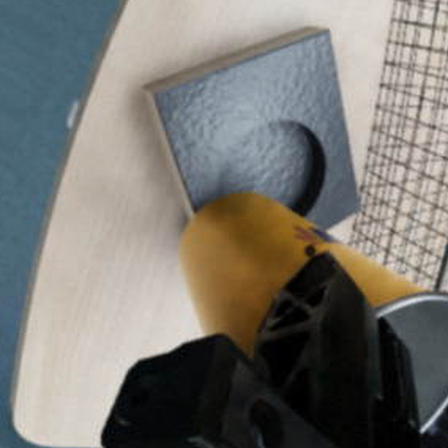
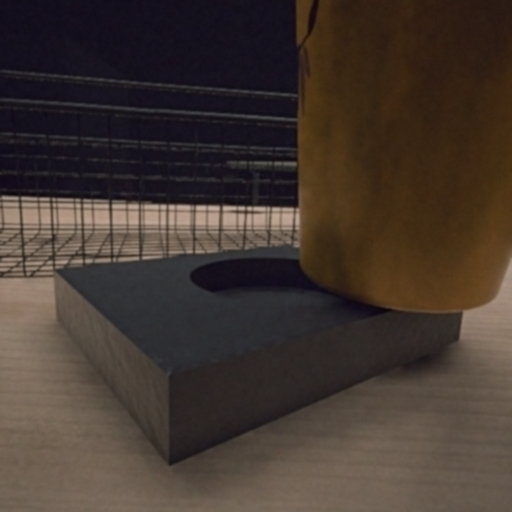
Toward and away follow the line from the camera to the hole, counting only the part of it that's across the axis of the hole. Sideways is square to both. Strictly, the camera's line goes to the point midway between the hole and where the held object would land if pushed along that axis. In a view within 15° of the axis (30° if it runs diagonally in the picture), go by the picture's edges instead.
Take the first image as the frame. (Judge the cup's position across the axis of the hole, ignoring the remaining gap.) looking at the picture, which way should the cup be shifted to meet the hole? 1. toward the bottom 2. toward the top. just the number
2
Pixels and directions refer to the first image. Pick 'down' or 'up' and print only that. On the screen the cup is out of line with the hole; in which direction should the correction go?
up
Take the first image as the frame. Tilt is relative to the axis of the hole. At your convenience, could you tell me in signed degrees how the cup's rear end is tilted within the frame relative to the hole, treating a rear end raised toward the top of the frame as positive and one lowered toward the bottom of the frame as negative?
-3°
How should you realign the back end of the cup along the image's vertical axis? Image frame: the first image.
Tilt it up
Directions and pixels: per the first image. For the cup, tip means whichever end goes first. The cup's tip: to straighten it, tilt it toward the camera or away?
Toward, by 4°.
